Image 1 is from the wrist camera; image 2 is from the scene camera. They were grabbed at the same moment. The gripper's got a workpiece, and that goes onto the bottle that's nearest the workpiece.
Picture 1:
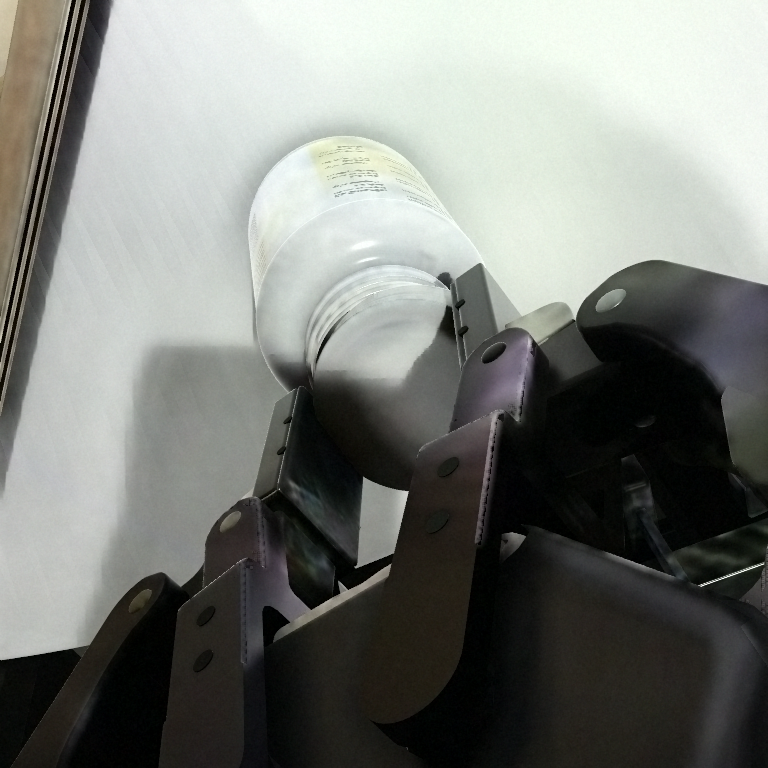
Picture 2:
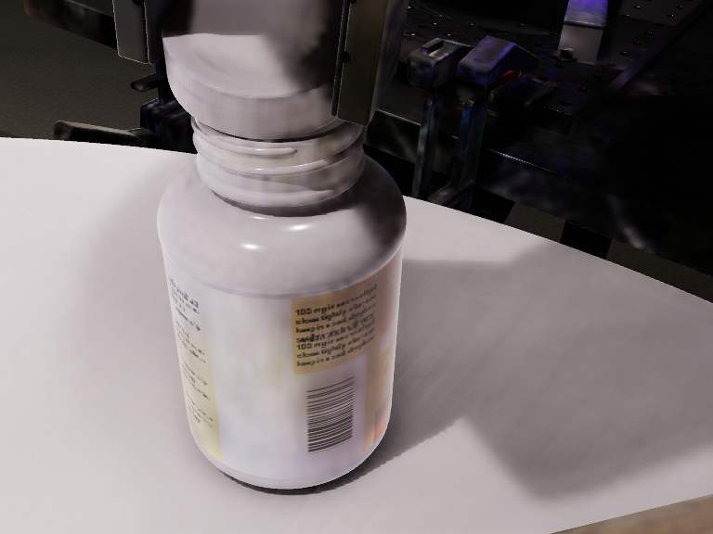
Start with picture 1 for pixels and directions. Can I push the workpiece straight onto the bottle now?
Not yet. Tilt the workpiece's rear end 13.3° right and 15.7° away from the camera, pivoting on its leading end. Move the workpiece 3.4 mm left. Then push it straight on.
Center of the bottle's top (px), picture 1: [396, 369]
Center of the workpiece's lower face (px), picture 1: [418, 381]
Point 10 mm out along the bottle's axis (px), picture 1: [405, 392]
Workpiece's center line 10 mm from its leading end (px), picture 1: [412, 397]
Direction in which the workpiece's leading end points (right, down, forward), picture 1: [0.15, -0.31, 0.94]
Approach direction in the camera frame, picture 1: [-0.16, -0.47, 0.87]
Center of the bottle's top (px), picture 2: [279, 102]
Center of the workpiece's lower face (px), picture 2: [266, 66]
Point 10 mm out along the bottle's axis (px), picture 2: [277, 56]
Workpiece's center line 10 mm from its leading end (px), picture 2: [265, 27]
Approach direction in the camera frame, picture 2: [-0.03, 0.79, 0.61]
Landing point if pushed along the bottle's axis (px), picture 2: [268, 97]
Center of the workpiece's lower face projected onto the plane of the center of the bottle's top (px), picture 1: [412, 365]
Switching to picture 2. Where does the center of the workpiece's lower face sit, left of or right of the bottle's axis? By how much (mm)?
Left, 2.3 mm
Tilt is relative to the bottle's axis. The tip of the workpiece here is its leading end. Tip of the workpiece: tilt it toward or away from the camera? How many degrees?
Toward, 20.4°
